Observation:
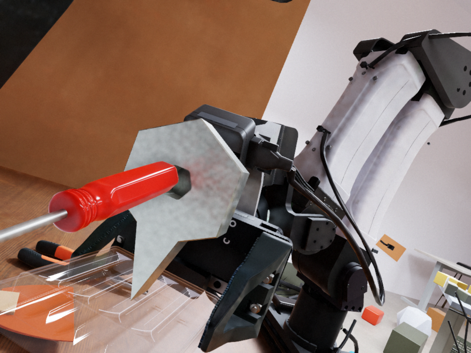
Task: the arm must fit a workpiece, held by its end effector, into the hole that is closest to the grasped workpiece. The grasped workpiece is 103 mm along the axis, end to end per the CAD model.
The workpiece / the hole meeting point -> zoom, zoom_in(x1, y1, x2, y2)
zoom_in(90, 110, 220, 240)
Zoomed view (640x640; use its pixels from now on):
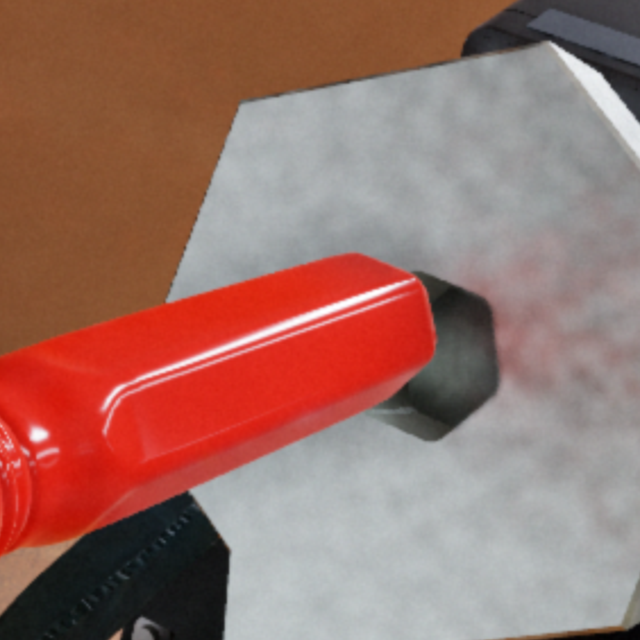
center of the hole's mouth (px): (424, 356)
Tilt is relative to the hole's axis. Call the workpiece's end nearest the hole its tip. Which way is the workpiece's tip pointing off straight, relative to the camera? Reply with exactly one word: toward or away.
toward
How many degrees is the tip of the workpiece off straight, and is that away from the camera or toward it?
3°, toward the camera
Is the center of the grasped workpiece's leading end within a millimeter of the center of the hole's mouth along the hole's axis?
no
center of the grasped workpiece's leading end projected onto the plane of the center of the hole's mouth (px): (434, 325)
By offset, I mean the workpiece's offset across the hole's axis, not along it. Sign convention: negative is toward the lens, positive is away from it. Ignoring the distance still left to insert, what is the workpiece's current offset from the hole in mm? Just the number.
-0.7
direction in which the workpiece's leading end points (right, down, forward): [0.28, -0.18, 0.94]
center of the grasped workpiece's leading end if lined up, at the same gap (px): (372, 354)
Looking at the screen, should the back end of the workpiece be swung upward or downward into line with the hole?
upward
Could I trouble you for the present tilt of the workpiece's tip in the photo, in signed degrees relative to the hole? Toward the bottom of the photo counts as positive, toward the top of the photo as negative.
-12°
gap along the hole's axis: 1.03 cm
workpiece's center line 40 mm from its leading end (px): (42, 445)
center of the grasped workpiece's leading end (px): (383, 320)
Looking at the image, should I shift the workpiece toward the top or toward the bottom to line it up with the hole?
Shift it toward the bottom of the image.
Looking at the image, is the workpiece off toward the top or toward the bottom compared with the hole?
It's off toward the top of the image.
